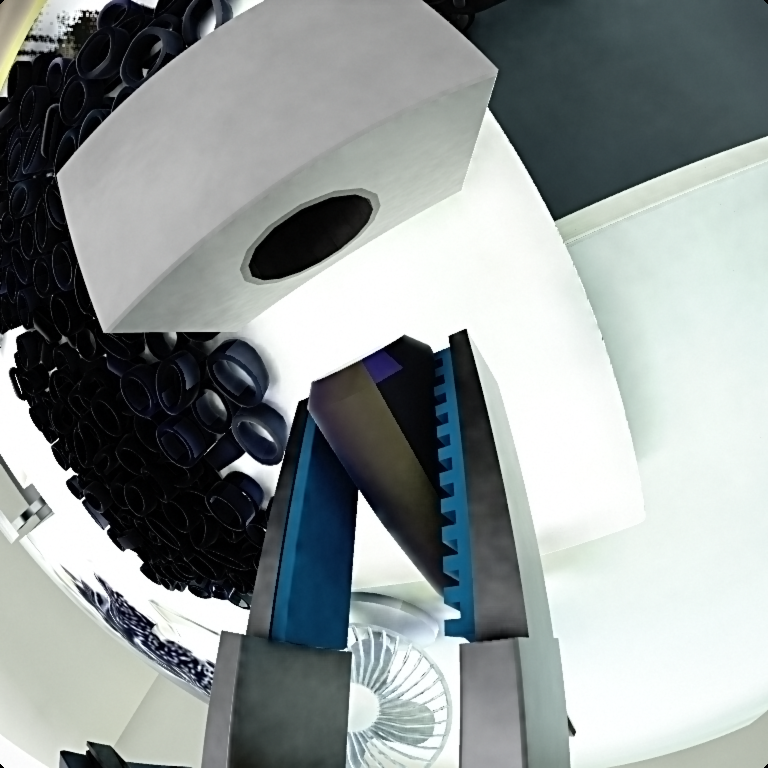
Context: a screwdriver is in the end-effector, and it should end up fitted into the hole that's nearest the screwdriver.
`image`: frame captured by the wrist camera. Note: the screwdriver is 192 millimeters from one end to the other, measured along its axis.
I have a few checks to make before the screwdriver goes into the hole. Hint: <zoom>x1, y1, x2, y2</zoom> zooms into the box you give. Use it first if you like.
<zoom>170, 50, 640, 520</zoom>
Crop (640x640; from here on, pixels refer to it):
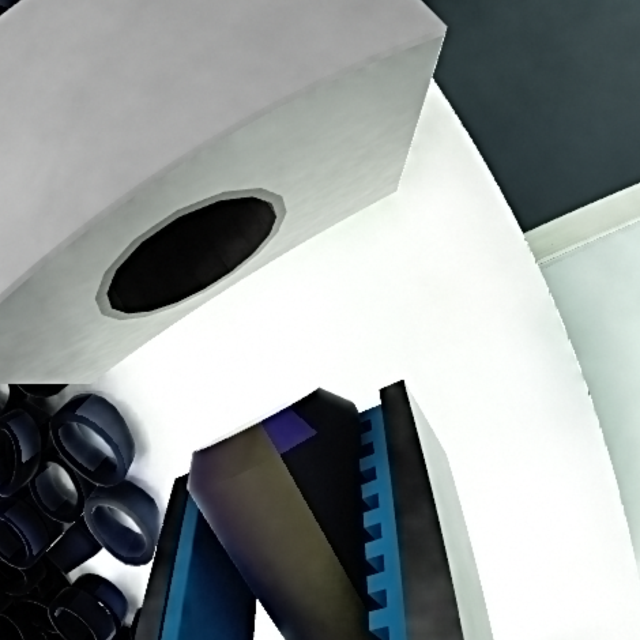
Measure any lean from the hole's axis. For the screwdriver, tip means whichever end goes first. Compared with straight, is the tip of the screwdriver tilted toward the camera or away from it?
The tip is tilted 5.1° toward the camera.
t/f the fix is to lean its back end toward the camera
true
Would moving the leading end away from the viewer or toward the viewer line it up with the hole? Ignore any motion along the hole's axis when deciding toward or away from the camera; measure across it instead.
Away
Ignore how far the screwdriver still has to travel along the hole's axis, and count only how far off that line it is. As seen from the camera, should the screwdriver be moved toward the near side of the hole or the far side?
far
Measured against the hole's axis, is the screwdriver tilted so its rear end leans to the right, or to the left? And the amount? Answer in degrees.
2.4° left
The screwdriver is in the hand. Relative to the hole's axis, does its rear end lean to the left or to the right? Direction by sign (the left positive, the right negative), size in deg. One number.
2.4
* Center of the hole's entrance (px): [194, 259]
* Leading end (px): [253, 416]
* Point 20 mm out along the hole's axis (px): [262, 371]
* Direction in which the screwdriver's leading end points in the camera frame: [-0.48, -0.87, -0.15]
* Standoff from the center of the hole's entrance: 25.1 mm
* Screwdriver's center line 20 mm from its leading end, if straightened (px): [328, 540]
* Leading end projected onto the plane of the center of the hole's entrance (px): [163, 267]
